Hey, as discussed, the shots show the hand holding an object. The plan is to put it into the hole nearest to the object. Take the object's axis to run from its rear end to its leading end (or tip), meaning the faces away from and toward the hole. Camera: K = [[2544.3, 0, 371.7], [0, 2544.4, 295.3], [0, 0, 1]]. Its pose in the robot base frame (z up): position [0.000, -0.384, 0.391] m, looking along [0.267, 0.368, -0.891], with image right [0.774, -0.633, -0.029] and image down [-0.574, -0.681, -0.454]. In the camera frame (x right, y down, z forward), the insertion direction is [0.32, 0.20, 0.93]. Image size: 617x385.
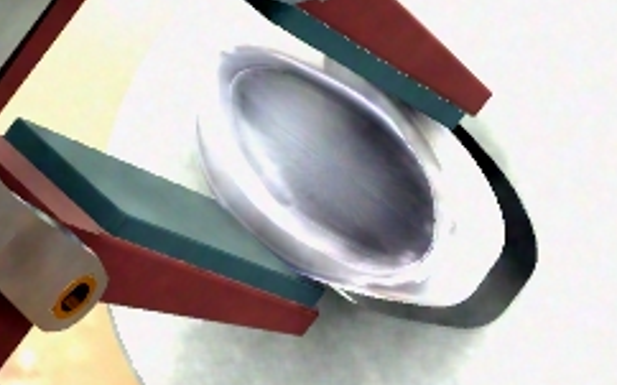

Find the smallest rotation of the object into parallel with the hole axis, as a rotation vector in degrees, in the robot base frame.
[1, 5, 1]

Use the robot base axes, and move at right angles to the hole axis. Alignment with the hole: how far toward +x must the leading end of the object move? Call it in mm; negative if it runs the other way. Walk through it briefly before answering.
Move to the right ≈ 1.7 mm, along [0.69, -0.67, 0.28]
Move toward the bottom of the picture ≈ 1.1 mm, along [-0.62, -0.74, -0.25]
x: 1.7 × 0.69 + 1.1 × -0.62 = 0.5 mm
Answer: 0.5

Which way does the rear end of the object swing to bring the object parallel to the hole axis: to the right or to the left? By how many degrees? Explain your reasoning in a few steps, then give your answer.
Leading end at [361, 179]
10 mm back along its center line: [331, 164]
If it were straight, that would be at [337, 161]
The difference has a component of 5.7 px to the left
At about 7.05 px/mm, that's 5.7 / 7.05 = 0.8 mm
Its rear end leans asin(0.8 / 10) = 5° that way, so its leading end points to the right
Answer: right, 5°

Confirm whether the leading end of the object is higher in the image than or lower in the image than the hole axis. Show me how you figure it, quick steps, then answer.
Leading end at [361, 179], hole at [386, 196]
Gap along the axis ≈ 5.7 mm
Pushed straight in, it lands at [374, 189]
Its miss has a component of 7.8 px toward the top of the picture
Scale that way ≈ 6.93 px/mm
Offset = 7.8 / 6.93 = 1.1 mm
Answer: higher

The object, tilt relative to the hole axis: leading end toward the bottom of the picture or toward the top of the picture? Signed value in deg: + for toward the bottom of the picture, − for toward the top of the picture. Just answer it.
-2

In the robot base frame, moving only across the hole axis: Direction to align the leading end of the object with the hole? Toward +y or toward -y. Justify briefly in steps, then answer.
Move to the right ≈ 1.7 mm, along [0.69, -0.67, 0.28]
Move toward the bottom of the picture ≈ 1.1 mm, along [-0.62, -0.74, -0.25]
y: 1.7 × -0.67 + 1.1 × -0.74 = -2.0 mm
Answer: -y

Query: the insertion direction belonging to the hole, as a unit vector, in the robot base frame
[0.38, 0.00, -0.93]

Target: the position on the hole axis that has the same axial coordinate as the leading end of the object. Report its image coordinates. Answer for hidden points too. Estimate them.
[373, 186]
